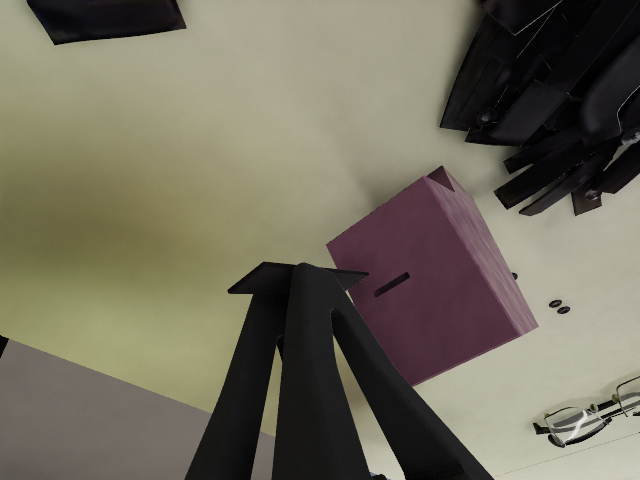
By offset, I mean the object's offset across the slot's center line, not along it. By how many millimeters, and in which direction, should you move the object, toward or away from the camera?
11.1 mm toward the camera
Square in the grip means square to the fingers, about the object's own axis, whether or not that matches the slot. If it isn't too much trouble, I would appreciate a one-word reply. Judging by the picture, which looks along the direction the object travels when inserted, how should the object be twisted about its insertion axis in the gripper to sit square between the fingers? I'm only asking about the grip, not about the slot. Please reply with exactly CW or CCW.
CW
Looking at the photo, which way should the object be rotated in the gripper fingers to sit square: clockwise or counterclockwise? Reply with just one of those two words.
clockwise
